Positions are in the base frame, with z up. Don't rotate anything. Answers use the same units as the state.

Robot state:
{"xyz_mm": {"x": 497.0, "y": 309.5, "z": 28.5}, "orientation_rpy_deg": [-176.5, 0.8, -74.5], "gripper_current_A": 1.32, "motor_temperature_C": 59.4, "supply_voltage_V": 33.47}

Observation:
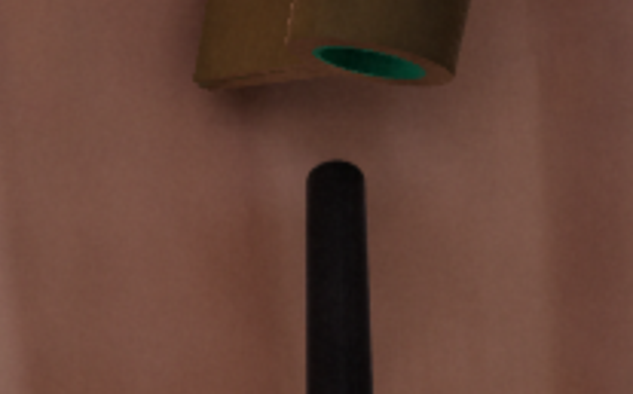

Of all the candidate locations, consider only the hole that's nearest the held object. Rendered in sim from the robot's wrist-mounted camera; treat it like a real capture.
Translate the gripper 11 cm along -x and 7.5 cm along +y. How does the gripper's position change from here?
{"x": -110.0, "y": 75.0, "z": 0.0}
